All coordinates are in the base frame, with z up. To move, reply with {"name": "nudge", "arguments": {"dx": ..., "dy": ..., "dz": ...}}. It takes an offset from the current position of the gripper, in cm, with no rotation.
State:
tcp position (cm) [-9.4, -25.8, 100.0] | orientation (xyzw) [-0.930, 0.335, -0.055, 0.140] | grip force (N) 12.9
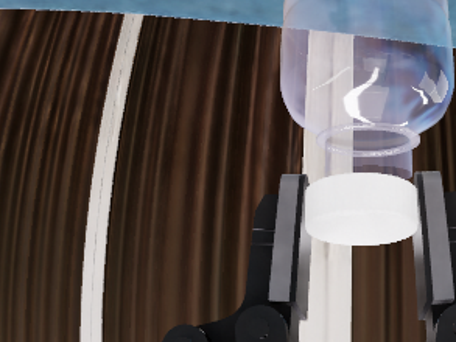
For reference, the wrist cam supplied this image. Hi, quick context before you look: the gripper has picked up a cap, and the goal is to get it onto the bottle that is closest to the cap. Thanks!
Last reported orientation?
[-0.930, 0.335, -0.055, 0.140]
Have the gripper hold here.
{"name": "nudge", "arguments": {"dx": 0.0, "dy": 0.0, "dz": 0.0}}
